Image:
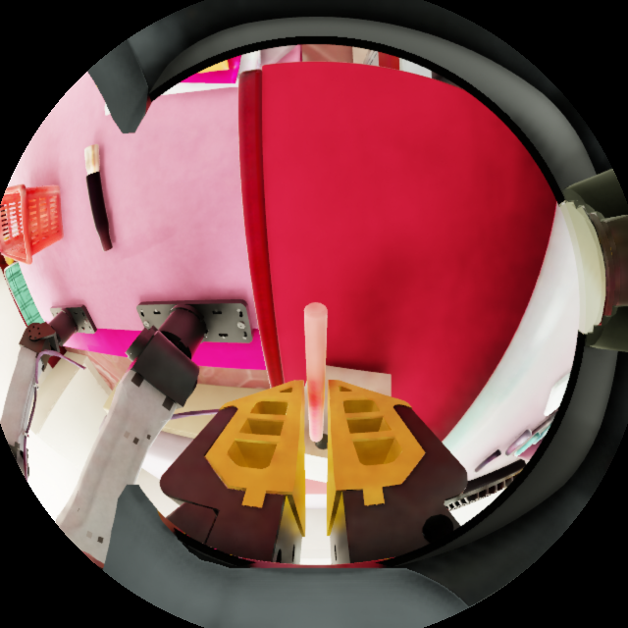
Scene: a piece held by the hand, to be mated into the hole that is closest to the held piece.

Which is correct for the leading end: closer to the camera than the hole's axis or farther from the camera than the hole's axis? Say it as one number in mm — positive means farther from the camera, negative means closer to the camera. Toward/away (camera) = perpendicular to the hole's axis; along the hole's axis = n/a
0.6
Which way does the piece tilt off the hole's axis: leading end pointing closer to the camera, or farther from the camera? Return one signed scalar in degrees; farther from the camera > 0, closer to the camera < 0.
-1
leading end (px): [316, 436]
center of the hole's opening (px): [322, 441]
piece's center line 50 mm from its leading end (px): [315, 377]
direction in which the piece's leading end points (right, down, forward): [0.01, 0.84, 0.54]
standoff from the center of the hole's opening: 5.7 mm
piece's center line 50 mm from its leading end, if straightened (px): [316, 380]
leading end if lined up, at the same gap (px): [323, 437]
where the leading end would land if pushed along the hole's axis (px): [316, 440]
